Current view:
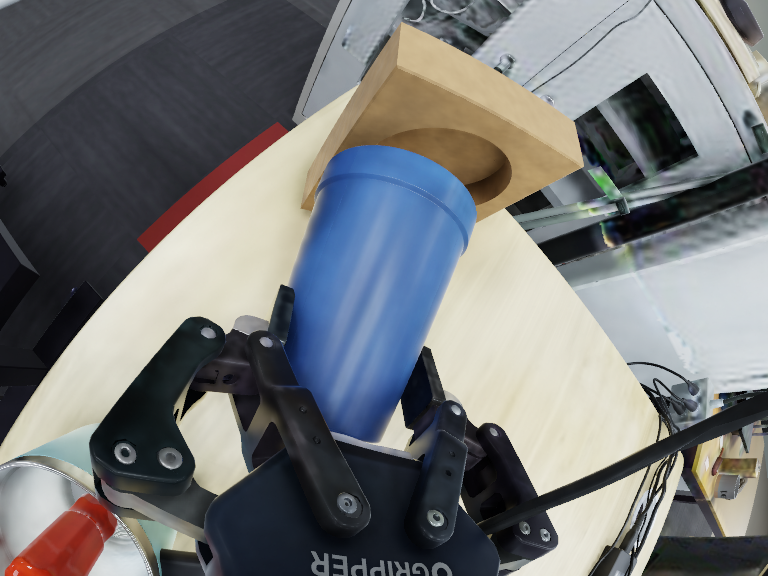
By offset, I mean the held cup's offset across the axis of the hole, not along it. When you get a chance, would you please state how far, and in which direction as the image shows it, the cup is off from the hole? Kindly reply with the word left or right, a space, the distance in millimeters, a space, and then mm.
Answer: left 20.6 mm

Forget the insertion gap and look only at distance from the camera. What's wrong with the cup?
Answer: Too close to the camera.

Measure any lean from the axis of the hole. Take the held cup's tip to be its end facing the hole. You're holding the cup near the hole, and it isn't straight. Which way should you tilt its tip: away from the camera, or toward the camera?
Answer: toward

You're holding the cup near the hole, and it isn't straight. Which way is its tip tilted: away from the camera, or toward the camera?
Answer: away

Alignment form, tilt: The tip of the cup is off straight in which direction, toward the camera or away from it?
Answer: The tip is off straight by 5.6° away from the camera.

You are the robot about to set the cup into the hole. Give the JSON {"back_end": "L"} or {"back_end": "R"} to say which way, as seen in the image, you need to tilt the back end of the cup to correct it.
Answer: {"back_end": "R"}

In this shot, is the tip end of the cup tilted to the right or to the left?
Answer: It's tilted to the right.
